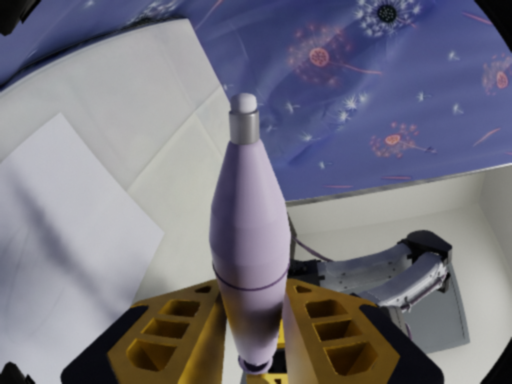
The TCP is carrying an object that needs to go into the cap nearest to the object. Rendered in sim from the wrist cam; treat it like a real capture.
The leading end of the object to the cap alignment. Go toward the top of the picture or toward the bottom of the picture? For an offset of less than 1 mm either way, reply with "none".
Down
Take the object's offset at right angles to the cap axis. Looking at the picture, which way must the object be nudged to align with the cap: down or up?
Down
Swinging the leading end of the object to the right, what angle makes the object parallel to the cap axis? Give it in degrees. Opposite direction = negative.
7.6
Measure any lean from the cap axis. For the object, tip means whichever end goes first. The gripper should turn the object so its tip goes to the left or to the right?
So the tip goes to the right.
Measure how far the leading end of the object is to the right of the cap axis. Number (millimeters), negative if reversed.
4.3
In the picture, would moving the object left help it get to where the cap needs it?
Yes
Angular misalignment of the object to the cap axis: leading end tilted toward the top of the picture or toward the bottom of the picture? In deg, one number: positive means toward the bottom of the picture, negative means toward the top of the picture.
10.7
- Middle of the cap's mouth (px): (253, 358)
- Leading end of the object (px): (256, 353)
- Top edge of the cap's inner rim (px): (253, 345)
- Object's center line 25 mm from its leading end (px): (255, 338)
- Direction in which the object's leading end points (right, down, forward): [0.02, 0.83, 0.56]
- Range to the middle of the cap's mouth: 16.5 cm
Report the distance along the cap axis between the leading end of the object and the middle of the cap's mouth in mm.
Hard to tell when looking along the axis: probably 11 to 29 mm. A side view would help.
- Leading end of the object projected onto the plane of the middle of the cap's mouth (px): (260, 355)
